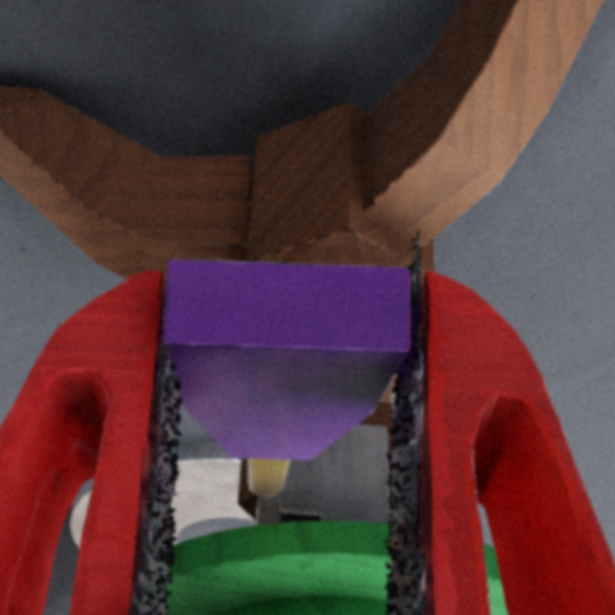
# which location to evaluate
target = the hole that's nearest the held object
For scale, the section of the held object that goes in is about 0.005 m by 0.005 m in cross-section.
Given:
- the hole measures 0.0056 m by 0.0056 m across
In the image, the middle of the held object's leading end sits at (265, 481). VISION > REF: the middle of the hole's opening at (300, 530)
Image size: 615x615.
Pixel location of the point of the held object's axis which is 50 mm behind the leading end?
(276, 396)
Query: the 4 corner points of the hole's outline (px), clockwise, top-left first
(281, 511), (320, 514), (320, 549), (280, 546)
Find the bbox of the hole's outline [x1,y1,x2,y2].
[280, 511, 320, 549]
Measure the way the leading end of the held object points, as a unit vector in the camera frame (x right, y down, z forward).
[-0.02, 0.19, 0.98]
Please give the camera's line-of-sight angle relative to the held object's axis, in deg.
9°
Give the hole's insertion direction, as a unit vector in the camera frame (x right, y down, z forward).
[-0.07, 0.53, 0.85]
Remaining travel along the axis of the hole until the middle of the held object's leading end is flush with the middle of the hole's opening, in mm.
4.4 mm
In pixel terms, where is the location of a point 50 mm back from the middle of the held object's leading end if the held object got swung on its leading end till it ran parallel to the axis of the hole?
(300, 230)
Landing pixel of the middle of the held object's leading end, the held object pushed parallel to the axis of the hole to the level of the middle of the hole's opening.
(263, 495)
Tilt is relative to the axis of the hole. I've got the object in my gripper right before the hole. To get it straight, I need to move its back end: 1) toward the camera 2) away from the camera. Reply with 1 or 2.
2
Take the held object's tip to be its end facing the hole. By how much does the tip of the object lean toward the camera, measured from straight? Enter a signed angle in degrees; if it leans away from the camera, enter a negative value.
-21°
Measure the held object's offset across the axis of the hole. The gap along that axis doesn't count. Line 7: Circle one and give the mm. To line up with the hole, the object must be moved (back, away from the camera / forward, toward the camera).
Forward, toward the camera, 4.6 mm
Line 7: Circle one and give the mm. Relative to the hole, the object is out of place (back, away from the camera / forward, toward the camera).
Back, away from the camera, 4.6 mm
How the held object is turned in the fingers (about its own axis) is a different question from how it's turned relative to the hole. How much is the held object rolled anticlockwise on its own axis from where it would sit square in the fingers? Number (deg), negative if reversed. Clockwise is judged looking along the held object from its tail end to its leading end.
1
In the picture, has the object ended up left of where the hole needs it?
Yes
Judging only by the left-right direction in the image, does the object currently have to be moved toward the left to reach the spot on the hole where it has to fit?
No
